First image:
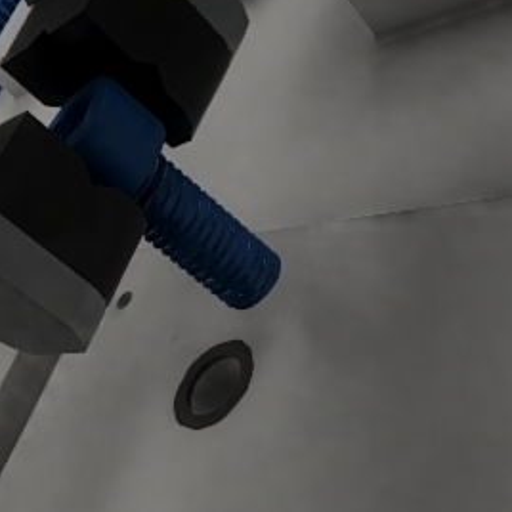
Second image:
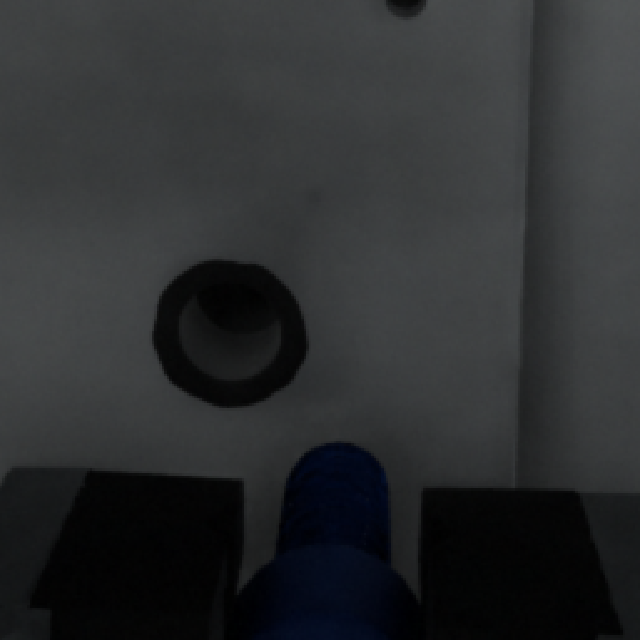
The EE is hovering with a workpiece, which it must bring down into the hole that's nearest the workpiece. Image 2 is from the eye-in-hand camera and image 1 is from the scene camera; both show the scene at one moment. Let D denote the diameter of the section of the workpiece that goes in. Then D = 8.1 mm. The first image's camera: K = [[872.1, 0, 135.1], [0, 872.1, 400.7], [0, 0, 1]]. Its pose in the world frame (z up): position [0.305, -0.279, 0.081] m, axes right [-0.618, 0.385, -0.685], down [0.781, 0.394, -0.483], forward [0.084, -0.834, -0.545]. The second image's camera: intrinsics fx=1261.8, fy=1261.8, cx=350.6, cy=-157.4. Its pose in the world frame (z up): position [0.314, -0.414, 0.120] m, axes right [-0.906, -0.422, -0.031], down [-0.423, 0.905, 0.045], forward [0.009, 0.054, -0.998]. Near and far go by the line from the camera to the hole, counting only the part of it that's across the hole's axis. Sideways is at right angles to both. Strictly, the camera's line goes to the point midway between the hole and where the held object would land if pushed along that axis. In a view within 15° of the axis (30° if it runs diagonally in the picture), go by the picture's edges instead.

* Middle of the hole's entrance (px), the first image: (212, 384)

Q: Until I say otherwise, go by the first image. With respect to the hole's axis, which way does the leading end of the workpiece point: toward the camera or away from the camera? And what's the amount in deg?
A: Toward, 5°

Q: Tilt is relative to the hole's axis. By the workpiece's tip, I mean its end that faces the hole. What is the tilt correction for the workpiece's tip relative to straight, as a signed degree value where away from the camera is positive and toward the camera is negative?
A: +5°
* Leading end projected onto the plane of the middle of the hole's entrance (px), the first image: (293, 317)

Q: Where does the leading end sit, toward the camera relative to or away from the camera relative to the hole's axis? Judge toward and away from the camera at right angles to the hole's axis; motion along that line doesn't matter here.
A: Toward

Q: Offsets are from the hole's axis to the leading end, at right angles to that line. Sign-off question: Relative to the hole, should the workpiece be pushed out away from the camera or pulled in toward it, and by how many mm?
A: Out away from the camera, 3.6 mm
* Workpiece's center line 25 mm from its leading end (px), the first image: (91, 146)
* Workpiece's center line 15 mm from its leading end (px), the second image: (329, 598)
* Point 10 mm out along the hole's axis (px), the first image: (159, 343)
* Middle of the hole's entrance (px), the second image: (229, 334)
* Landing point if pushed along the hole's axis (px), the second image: (341, 441)
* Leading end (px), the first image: (254, 282)
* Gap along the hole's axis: 7.6 mm
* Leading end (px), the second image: (337, 491)
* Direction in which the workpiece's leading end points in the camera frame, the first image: [0.73, 0.49, 0.47]

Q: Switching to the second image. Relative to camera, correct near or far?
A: Near

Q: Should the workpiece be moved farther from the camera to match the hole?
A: No
